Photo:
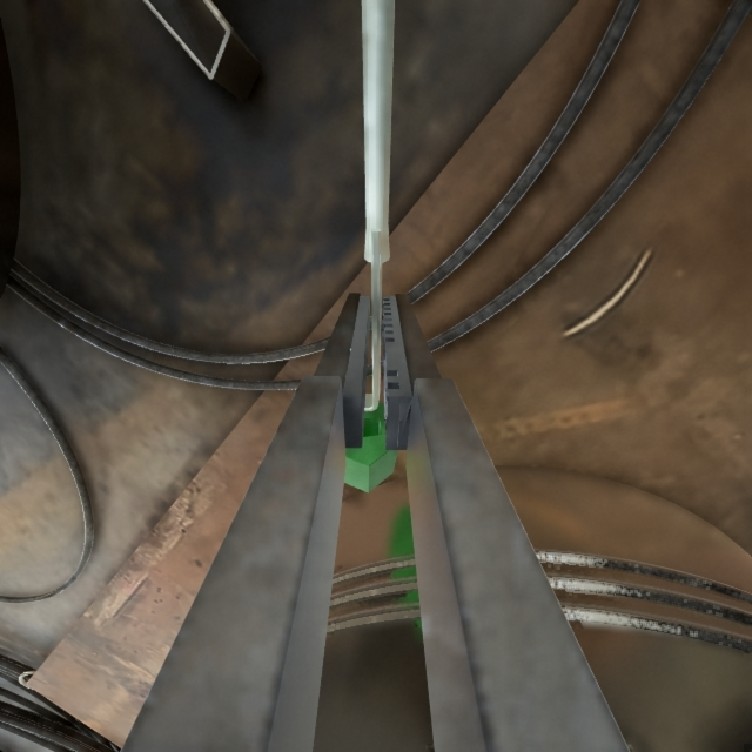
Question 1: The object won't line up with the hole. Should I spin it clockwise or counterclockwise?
Spin it 15° counterclockwise.
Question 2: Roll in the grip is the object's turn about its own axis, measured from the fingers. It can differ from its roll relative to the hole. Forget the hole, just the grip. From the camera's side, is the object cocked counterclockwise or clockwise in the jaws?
clockwise
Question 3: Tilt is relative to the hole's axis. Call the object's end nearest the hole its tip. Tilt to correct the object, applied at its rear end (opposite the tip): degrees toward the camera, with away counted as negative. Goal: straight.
8°
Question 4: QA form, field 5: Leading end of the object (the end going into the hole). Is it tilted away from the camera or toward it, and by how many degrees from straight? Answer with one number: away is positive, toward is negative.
-8°
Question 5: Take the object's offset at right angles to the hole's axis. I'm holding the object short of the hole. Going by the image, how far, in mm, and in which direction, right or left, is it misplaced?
0.9 mm, left
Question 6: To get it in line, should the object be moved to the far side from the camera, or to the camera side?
To the camera side, 3.0 mm.
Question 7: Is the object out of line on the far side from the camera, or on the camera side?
On the far side from the camera, 3.0 mm.
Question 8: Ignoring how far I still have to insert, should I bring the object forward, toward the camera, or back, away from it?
I should bring it forward.
